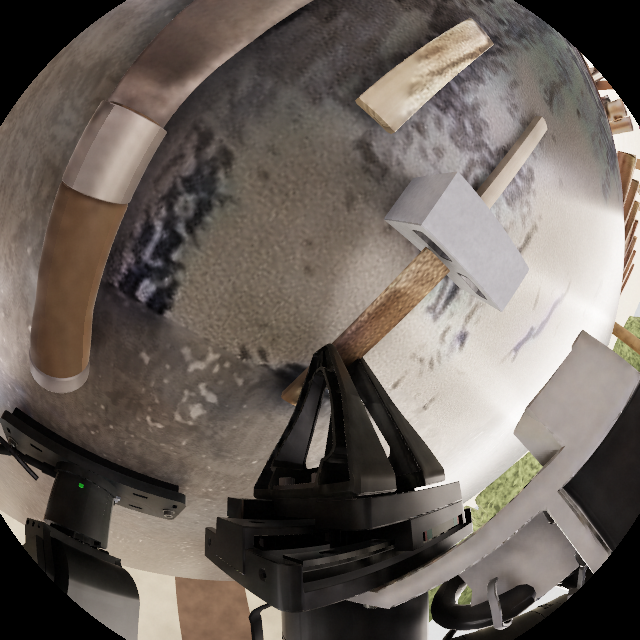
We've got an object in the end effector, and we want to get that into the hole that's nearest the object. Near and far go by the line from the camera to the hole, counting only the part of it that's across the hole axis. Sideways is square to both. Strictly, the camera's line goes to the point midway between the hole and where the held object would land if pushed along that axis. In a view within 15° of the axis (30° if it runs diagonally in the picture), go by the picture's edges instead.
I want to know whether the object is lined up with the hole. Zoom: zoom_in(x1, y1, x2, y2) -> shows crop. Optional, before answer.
zoom_in(330, 220, 520, 410)
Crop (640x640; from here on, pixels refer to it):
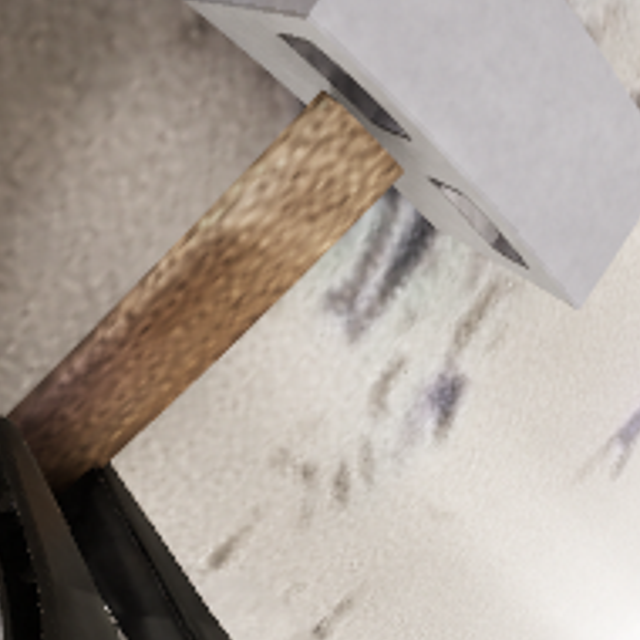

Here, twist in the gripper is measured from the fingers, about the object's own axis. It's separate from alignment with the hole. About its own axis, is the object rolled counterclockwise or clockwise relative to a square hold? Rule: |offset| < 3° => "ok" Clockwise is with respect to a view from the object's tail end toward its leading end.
Counterclockwise

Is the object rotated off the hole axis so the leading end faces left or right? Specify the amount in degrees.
Right, 8°

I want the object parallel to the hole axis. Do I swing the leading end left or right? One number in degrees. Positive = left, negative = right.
8

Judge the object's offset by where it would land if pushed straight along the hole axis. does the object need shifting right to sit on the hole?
no

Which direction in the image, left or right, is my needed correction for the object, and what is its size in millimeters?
Left, 5.0 mm

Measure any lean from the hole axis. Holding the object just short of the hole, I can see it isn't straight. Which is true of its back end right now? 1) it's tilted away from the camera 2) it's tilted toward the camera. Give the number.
1

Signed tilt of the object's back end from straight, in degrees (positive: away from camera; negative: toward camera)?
+9°

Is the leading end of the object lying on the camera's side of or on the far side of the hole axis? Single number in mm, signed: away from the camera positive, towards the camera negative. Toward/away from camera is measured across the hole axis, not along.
4.6

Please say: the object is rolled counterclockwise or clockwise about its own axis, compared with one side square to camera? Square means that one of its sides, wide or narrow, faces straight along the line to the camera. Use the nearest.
Clockwise

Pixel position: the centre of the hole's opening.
(348, 87)

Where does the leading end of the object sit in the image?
(366, 130)

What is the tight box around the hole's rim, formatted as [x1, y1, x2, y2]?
[287, 39, 402, 134]

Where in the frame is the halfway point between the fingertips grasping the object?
(24, 449)

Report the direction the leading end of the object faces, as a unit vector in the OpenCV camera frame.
[0.60, -0.67, -0.45]

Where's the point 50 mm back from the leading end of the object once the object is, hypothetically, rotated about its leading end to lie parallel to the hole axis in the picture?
(138, 432)

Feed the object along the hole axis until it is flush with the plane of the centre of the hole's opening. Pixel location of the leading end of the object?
(375, 116)

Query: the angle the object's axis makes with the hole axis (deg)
12°
